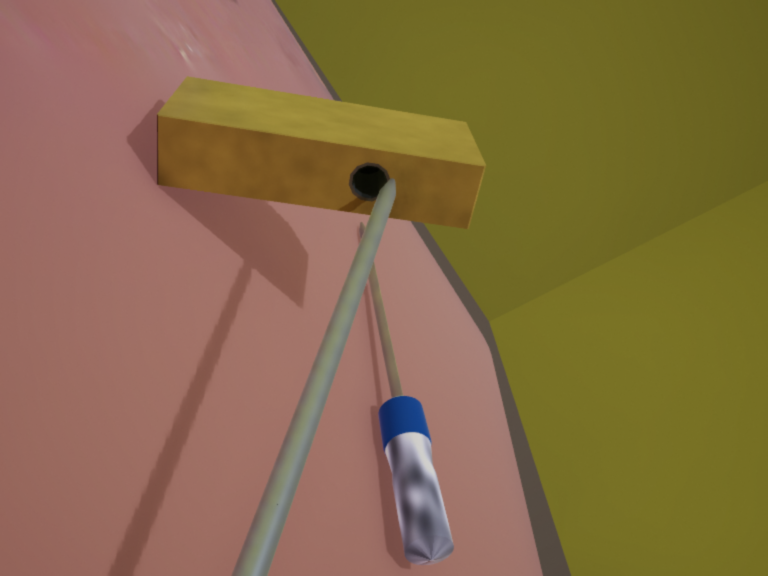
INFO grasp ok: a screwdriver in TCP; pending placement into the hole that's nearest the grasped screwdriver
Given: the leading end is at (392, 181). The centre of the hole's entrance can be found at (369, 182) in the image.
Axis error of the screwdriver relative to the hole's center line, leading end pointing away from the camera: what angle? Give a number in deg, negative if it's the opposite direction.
-2

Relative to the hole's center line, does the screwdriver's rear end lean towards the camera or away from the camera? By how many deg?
away, 2°

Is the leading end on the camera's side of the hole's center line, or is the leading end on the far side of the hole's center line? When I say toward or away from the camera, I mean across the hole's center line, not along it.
camera's side

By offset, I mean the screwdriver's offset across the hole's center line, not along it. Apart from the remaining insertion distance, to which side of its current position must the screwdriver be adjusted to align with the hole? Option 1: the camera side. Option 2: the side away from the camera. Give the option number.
2

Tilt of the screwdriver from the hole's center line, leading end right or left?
right

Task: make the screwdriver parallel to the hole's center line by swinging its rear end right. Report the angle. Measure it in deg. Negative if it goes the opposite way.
12

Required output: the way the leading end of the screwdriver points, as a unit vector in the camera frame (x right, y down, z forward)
[0.17, -0.57, 0.81]

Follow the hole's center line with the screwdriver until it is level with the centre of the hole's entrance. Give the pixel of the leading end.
(391, 177)

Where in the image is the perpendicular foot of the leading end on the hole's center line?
(369, 185)
